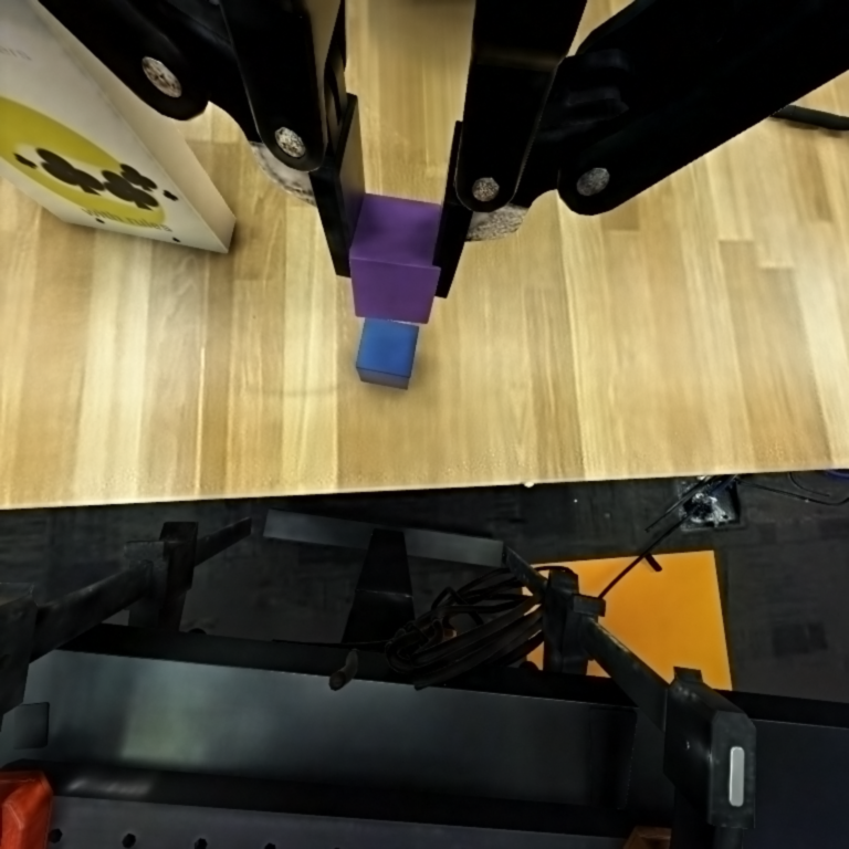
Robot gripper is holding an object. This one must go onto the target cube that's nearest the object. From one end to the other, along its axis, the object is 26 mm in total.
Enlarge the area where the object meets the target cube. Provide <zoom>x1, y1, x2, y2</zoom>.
<zoom>260, 190, 500, 430</zoom>
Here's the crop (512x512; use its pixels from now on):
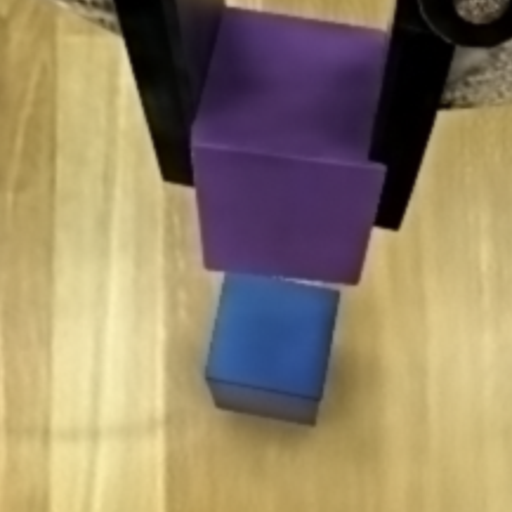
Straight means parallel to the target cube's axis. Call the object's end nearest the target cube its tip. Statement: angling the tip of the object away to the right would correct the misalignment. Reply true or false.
true
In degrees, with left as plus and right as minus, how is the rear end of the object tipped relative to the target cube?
-2°
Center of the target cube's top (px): (273, 333)
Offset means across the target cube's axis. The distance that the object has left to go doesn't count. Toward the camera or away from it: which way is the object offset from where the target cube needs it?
Away
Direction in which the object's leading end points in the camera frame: [-0.14, 0.32, 0.94]
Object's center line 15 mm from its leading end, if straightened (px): (286, 162)
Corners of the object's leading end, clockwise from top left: (216, 149), (361, 167), (359, 287), (203, 271)
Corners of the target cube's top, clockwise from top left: (225, 265), (341, 289), (321, 401), (202, 378)
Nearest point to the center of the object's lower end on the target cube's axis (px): (271, 262)
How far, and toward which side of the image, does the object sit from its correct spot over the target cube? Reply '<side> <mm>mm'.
right 2.5mm
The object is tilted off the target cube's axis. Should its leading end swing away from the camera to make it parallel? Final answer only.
Yes
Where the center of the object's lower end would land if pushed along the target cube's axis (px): (285, 296)
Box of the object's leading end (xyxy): [203, 149, 361, 287]
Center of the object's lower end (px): (286, 217)
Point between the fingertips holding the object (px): (291, 149)
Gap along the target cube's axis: 0.0325 m
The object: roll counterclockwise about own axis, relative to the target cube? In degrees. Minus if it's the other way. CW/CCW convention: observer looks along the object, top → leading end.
+7
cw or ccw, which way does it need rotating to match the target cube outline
cw
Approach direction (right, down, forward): [-0.10, 0.12, 0.99]
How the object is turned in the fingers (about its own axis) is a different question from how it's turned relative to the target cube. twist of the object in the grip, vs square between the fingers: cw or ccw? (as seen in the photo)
ccw
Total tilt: 12 degrees
